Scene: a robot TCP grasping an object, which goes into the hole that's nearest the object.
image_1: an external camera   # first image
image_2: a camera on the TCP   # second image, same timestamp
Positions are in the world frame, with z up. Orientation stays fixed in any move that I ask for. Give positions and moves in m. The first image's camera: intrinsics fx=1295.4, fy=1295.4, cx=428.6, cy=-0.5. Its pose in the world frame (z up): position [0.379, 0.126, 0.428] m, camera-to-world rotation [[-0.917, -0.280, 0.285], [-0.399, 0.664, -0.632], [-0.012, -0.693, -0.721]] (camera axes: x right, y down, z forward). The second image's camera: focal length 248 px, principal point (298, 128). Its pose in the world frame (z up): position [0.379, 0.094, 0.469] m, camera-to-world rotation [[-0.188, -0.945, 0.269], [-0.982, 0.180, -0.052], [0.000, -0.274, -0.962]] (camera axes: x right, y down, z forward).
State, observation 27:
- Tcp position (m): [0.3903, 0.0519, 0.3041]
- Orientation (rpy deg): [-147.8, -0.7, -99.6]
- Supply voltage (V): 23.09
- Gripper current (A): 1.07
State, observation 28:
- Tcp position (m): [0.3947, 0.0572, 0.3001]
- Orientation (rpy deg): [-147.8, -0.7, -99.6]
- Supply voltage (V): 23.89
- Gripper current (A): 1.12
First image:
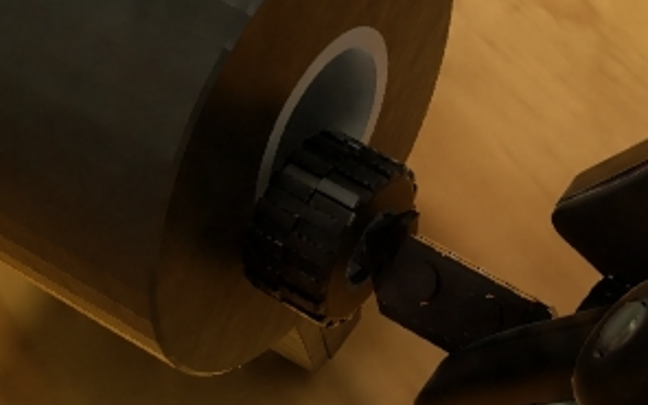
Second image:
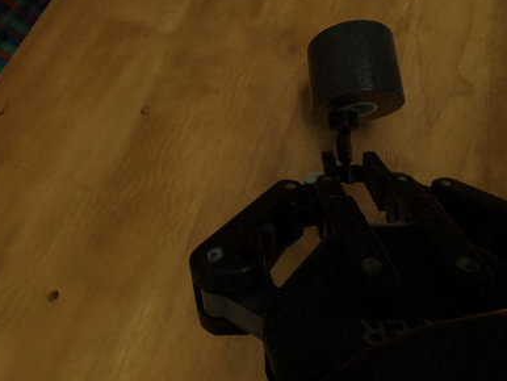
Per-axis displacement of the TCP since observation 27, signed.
[0.0044, 0.0053, -0.0040]
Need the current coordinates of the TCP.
[0.3947, 0.0572, 0.3001]
